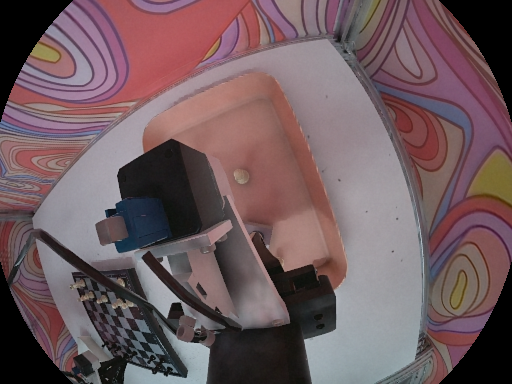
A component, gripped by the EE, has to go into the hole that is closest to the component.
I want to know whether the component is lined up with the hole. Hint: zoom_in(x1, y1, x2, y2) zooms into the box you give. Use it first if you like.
zoom_in(200, 180, 300, 280)
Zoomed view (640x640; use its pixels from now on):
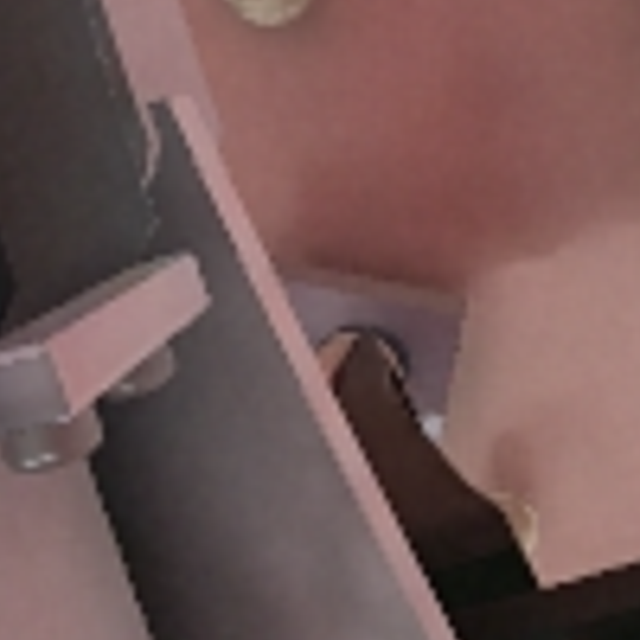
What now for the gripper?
It's lined up and straight, so guide it straight in.
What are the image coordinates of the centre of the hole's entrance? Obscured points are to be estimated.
(362, 371)
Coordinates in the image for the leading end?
(356, 375)
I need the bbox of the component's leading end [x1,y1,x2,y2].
[312, 332, 400, 418]
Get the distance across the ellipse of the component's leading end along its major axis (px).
90 px
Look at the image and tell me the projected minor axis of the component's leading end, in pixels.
85 px
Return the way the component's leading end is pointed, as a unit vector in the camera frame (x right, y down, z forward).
[0.14, 0.04, 0.99]
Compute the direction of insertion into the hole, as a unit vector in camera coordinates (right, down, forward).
[0.11, 0.04, 0.99]
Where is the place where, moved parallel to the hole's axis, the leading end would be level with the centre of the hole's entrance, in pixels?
(359, 369)
